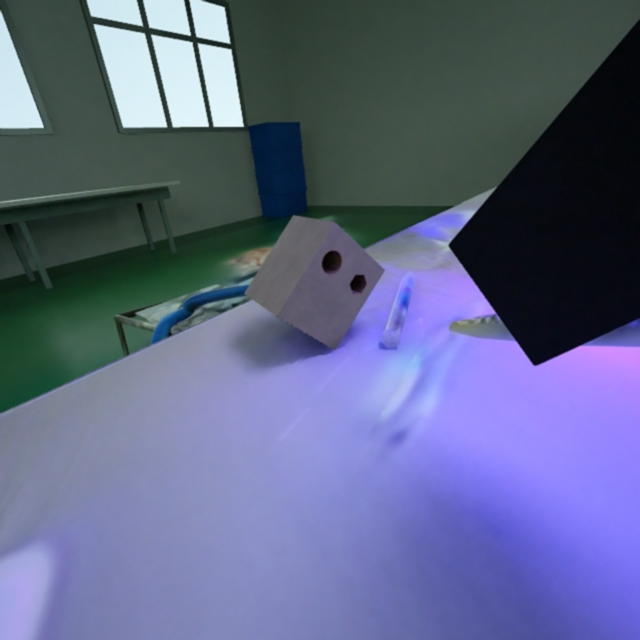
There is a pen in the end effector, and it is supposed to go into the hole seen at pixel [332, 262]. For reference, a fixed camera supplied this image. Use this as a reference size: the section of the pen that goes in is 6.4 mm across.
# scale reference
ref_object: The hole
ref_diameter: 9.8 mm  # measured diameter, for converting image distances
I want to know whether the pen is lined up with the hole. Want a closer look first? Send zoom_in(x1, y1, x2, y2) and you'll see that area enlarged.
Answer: zoom_in(220, 100, 580, 460)
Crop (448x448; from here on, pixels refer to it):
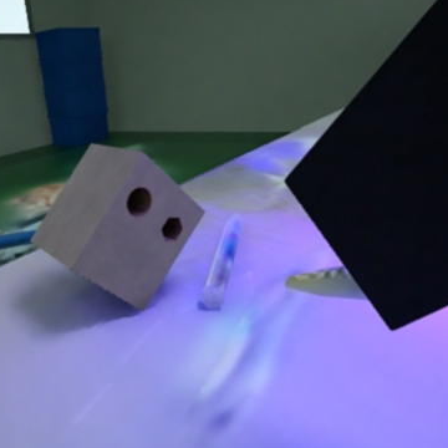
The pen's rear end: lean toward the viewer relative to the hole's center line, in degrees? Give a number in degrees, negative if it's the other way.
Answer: 12
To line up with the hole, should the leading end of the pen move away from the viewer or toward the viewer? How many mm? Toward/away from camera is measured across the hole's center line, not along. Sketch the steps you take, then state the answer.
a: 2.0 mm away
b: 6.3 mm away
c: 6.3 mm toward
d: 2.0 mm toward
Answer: Leading end at (288, 283), hole at (139, 202)
Gap along the axis ≈ 64.5 mm
Pushed straight in, it lands at (127, 219)
Its miss has a component of 5.0 px toward the viewer
Scale that way ≈ 2.44 px/mm
Offset = 5.0 / 2.44 = 2.0 mm
=> a
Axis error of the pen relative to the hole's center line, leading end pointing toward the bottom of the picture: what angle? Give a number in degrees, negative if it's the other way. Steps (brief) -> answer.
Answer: Leading end at (288, 283)
10 mm back along its center line: (328, 282)
If it were straight, that would be at (330, 300)
The difference has a component of 15.8 px toward the top of the picture
At about 5.11 px/mm, that's 15.8 / 5.11 = 3.1 mm
Its rear end leans asin(3.1 / 10) = 18° that way, so its leading end points toward the bottom of the picture
=> 18
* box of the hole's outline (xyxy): [127, 187, 151, 216]
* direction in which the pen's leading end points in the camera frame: [-0.44, 0.04, 0.90]
